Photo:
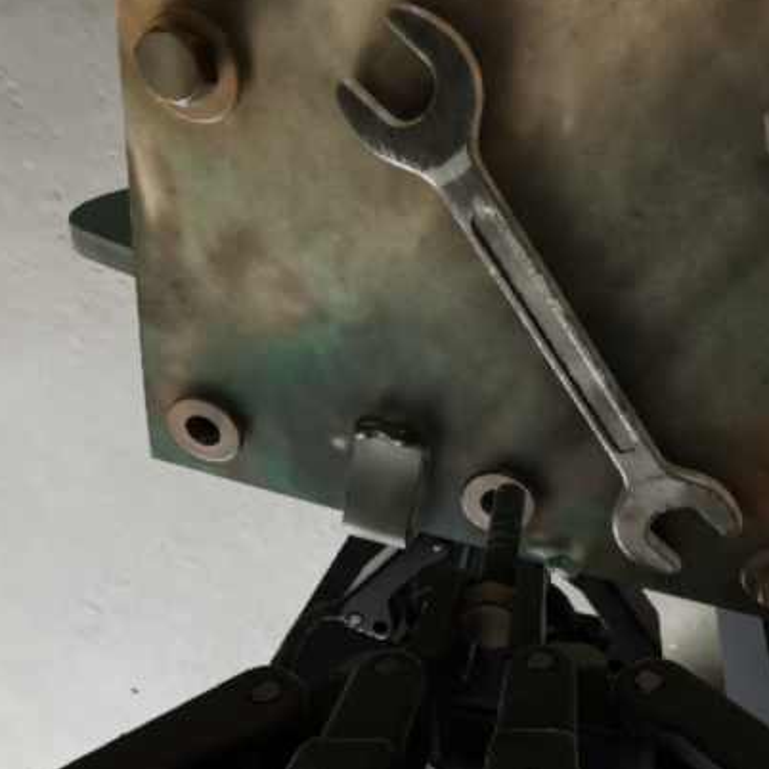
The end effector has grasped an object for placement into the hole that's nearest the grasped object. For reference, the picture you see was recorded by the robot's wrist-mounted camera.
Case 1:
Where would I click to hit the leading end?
x=510, y=493
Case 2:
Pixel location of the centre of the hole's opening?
x=498, y=504
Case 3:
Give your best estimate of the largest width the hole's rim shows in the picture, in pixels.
37 px
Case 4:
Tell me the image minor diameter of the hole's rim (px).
28 px
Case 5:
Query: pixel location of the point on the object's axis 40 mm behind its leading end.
x=492, y=603
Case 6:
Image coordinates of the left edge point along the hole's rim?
x=480, y=498
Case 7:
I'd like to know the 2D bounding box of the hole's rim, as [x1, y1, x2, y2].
[480, 489, 516, 518]
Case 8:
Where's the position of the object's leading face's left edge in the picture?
x=495, y=489
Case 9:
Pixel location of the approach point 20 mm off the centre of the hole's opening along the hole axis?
x=482, y=551
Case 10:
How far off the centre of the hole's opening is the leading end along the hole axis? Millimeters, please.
2.7 mm
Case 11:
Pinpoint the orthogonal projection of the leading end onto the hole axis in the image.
x=496, y=510
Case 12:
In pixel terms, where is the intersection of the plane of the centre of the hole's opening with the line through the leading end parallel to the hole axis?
x=512, y=487
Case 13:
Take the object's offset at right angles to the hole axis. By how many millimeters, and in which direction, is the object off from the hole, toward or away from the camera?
7.7 mm toward the camera
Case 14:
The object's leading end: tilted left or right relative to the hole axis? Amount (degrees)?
Left, 5°
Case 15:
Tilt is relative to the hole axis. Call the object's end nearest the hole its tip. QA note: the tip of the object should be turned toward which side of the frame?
Right
